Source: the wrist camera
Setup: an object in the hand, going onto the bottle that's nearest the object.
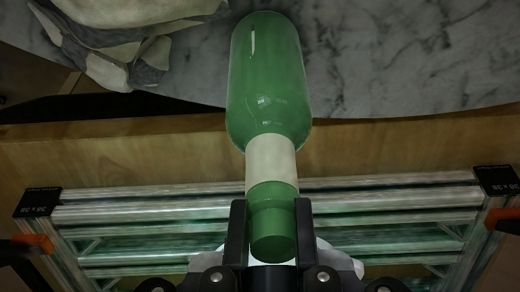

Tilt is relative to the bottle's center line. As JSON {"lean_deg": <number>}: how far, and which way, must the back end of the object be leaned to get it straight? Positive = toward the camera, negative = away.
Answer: {"lean_deg": 26.7}
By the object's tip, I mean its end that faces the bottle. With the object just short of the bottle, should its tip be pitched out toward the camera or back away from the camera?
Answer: Back away from the camera
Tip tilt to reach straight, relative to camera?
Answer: 26.7° away from the camera.
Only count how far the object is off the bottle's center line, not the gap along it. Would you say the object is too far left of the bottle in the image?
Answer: Yes
